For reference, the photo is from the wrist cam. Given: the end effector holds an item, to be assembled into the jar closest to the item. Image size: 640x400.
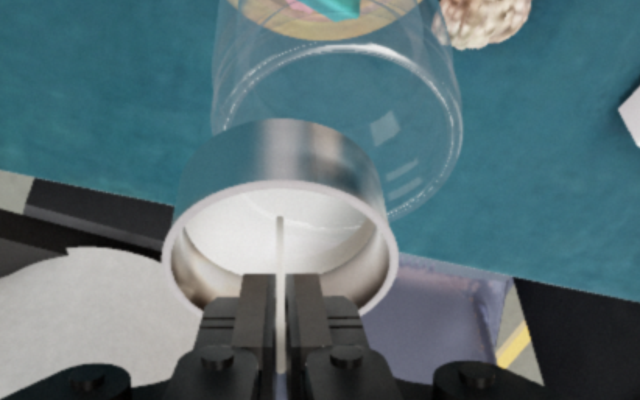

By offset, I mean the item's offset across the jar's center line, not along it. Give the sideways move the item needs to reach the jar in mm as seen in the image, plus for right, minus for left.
+14.4 mm
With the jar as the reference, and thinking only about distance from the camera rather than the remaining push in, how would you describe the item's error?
Further from the camera than the target
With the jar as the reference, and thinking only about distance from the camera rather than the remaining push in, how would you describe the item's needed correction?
Closer to the camera
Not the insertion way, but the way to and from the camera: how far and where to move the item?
2.1 mm closer to the camera
